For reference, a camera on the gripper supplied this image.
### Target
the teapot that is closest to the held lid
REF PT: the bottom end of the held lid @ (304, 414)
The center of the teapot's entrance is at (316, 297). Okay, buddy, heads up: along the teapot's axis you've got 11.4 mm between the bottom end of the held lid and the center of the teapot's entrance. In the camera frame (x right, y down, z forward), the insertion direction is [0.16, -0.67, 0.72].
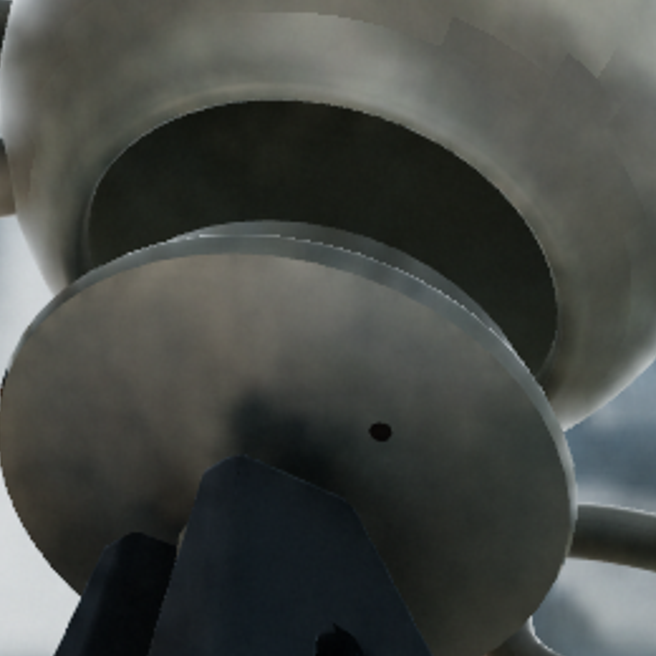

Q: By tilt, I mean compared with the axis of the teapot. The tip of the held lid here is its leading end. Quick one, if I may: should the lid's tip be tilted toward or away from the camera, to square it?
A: Toward

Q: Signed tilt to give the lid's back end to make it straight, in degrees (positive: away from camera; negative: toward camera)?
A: +6°

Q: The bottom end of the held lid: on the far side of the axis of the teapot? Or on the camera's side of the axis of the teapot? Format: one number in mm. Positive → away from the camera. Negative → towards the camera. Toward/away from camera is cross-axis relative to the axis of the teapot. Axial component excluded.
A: +3.7

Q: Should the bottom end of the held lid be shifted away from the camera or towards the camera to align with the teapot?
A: Towards
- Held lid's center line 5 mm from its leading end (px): (293, 450)
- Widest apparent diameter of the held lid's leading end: 475 px
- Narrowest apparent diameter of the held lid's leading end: 354 px
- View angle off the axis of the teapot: 44 degrees
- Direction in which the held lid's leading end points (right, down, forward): [0.15, -0.59, 0.79]
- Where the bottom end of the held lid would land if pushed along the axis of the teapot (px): (330, 330)
